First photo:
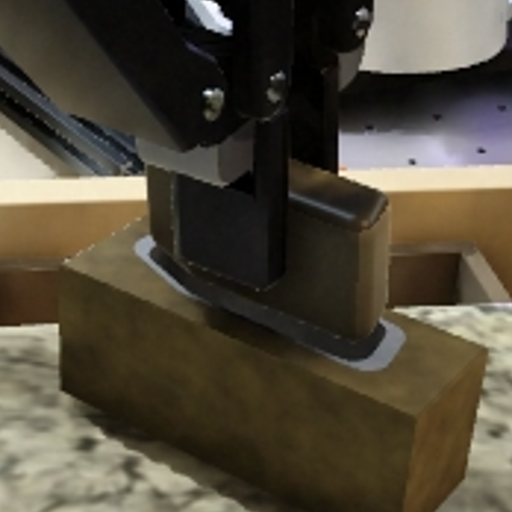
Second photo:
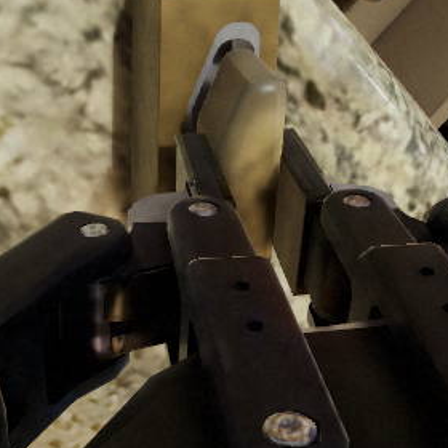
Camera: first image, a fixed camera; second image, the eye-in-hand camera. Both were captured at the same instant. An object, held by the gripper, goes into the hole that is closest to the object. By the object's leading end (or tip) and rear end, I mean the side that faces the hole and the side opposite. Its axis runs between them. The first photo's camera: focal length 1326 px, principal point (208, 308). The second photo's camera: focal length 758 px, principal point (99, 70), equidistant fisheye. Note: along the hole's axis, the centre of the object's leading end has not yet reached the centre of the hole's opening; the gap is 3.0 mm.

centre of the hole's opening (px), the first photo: (256, 297)
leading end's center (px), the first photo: (258, 285)
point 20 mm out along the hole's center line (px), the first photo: (263, 208)
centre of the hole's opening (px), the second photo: (218, 151)
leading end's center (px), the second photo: (221, 157)
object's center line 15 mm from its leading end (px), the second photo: (233, 183)
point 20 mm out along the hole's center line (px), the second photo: (245, 186)
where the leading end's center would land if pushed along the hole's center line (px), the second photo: (217, 152)
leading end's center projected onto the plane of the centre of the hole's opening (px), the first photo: (257, 298)

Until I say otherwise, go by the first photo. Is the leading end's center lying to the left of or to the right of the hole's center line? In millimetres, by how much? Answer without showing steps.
0.1 mm right

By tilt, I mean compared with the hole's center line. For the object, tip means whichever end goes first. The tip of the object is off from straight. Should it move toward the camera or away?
toward

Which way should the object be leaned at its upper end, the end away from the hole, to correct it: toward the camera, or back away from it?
Back away from it

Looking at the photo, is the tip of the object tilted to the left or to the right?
To the right.
